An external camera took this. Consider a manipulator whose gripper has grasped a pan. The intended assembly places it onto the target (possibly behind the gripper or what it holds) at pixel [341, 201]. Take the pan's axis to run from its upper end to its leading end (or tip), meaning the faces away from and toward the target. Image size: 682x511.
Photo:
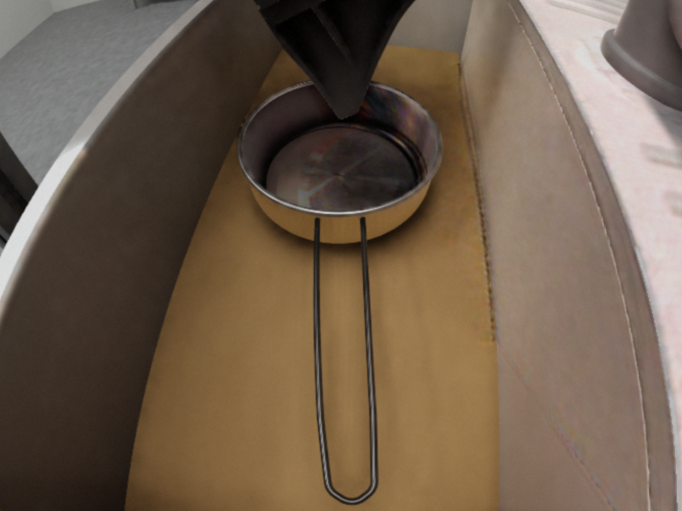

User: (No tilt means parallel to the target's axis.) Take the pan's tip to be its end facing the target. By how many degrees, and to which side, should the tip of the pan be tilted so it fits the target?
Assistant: 2° to the right
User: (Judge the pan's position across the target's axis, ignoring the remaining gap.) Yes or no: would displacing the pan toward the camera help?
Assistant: Yes
